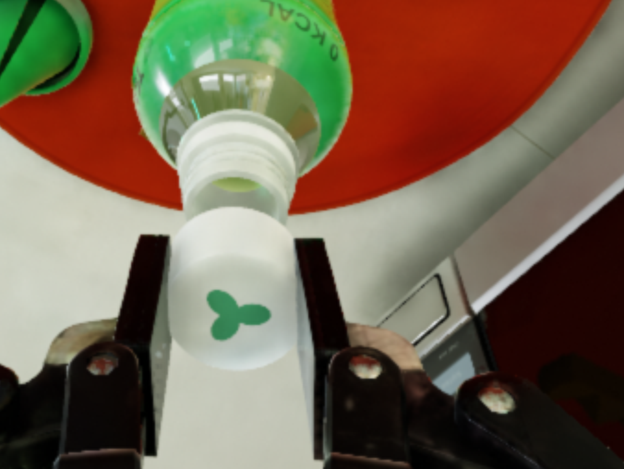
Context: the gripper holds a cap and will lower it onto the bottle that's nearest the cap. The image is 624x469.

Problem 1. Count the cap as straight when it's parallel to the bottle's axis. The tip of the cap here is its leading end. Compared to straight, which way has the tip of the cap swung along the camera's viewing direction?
Away from the camera

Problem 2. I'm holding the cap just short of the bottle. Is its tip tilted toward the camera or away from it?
Away from the camera.

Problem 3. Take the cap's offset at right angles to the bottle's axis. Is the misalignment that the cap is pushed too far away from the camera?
Yes

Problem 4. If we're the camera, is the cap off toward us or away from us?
away from us

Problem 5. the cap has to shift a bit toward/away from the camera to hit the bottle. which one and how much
toward, 3.6 mm
